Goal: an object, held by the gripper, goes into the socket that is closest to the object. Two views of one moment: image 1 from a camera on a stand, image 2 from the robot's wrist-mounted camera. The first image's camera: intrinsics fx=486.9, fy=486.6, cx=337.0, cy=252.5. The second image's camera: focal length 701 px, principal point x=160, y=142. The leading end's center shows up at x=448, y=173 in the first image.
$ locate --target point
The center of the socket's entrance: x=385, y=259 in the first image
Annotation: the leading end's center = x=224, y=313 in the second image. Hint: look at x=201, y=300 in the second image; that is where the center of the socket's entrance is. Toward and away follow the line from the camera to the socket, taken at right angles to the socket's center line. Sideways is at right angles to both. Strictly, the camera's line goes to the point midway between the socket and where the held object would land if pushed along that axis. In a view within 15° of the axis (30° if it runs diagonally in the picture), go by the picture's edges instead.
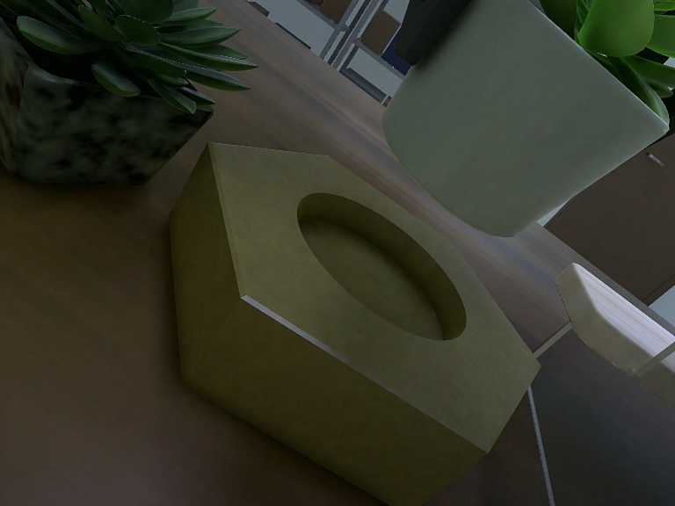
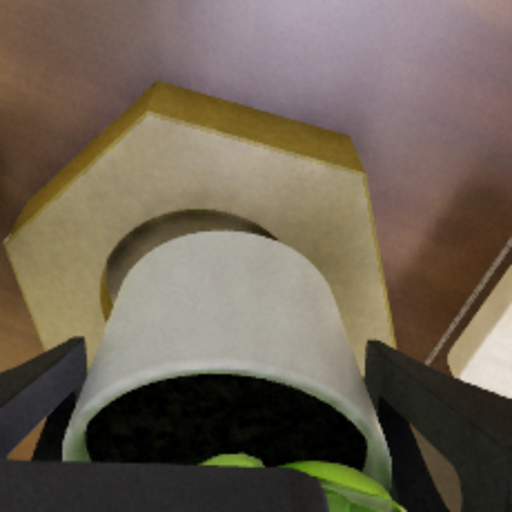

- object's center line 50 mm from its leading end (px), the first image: x=570, y=45
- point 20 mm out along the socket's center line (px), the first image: x=423, y=213
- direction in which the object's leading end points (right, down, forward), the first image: [-0.56, 0.63, 0.54]
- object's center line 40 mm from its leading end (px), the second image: x=223, y=438
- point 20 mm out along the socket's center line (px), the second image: x=198, y=339
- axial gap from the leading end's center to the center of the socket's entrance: 30.8 mm
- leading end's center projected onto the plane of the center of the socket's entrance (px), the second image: x=225, y=255
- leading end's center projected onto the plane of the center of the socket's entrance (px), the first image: x=393, y=240
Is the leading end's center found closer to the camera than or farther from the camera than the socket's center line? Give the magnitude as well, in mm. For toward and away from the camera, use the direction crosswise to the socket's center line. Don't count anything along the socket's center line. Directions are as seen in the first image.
farther, 18.9 mm
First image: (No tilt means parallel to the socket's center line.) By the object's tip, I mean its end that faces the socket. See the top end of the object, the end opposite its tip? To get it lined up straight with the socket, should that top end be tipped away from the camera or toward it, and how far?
Away from the camera, 6.4 degrees.
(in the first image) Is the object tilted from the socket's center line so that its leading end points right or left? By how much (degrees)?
left, 4.0°
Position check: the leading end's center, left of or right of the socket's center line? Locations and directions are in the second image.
right
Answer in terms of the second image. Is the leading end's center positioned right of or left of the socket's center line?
right
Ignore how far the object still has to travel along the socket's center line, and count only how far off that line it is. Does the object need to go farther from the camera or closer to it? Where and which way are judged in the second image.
Farther from the camera, by 17.6 mm.
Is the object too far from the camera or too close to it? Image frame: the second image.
Too close to the camera, by 17.6 mm.
